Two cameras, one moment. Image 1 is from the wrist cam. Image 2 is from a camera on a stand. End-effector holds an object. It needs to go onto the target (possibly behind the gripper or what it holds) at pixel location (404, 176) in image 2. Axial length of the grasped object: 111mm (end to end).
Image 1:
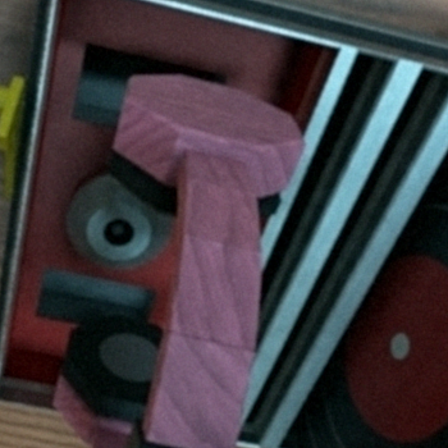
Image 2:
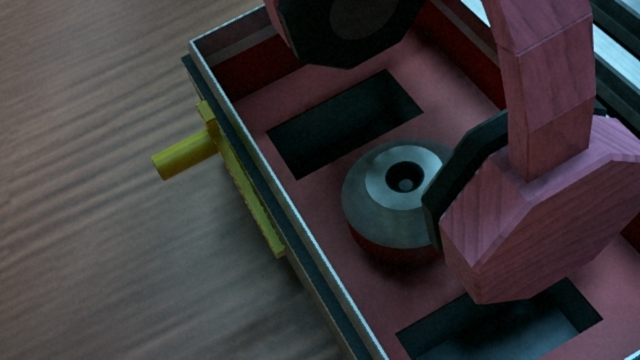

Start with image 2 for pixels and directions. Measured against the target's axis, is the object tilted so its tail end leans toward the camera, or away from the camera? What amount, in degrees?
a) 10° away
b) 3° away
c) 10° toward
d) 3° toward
d
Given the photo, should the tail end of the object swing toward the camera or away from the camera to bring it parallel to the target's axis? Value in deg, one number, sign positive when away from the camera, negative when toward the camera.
3
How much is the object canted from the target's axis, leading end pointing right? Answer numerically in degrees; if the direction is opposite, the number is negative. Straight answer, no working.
1
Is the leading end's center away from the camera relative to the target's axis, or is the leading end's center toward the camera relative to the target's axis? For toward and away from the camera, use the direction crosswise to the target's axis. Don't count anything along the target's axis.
Away
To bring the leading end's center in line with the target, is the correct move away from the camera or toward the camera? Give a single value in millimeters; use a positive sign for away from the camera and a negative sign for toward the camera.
-9
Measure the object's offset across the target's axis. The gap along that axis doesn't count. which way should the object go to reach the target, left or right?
left
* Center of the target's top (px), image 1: (118, 232)
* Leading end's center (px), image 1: (158, 242)
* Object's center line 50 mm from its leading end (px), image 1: (155, 341)
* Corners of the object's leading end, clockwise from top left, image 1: (173, 72), (246, 90), (148, 364), (95, 352)
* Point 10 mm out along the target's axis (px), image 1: (118, 247)
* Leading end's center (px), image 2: (435, 129)
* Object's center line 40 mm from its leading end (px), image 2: (419, 27)
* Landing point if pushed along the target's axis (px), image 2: (437, 146)
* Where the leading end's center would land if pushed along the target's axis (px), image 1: (157, 232)
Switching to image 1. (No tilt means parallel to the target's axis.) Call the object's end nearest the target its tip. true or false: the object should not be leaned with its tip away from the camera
false
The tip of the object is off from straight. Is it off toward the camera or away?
toward
